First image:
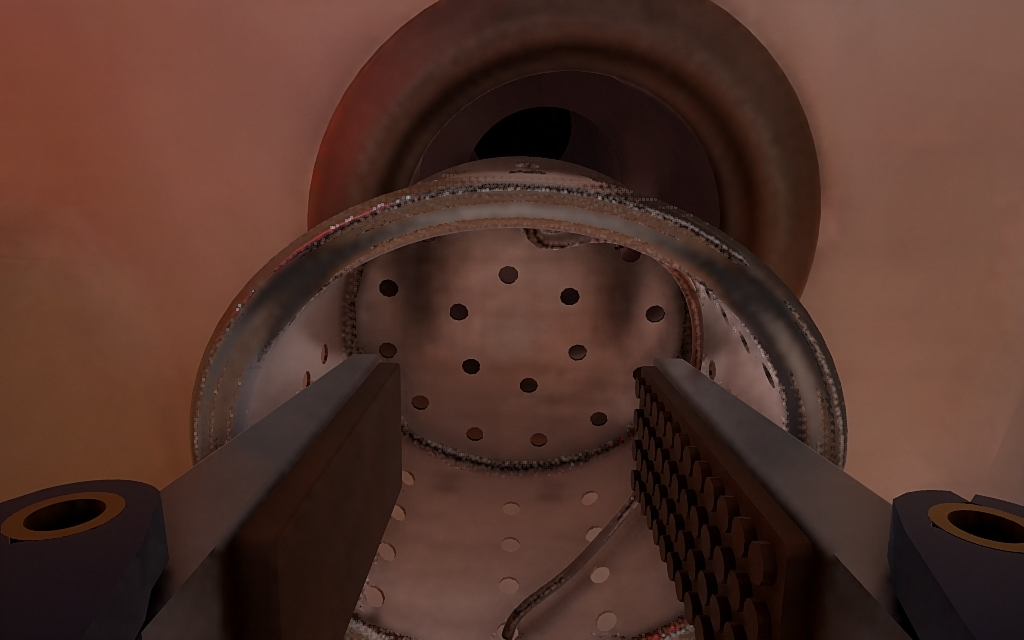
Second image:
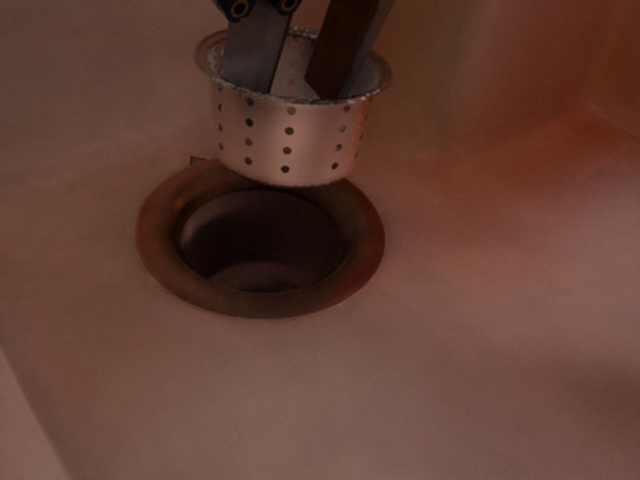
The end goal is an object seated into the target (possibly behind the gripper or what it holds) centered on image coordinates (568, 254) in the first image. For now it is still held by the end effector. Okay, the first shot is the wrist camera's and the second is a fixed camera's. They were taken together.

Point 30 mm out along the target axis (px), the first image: (588, 309)
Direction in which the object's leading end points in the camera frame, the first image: [0.02, -0.46, 0.89]
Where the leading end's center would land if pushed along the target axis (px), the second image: (280, 207)
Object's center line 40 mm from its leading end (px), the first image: (515, 483)
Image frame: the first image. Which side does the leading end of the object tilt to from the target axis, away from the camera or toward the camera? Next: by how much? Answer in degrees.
Toward, 2°
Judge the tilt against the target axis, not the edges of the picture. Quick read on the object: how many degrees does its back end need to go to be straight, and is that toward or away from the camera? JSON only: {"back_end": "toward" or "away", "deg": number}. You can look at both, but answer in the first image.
{"back_end": "toward", "deg": 2}
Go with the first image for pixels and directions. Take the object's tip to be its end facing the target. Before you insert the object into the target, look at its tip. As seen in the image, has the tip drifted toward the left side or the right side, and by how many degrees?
The right side, 4 degrees
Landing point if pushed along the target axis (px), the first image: (511, 270)
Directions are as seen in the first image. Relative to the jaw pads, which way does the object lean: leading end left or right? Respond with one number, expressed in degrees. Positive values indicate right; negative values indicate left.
1
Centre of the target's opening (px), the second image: (263, 220)
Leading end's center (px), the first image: (519, 331)
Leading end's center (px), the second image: (285, 152)
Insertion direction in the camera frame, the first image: [-0.05, -0.42, 0.91]
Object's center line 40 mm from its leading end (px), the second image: (294, 64)
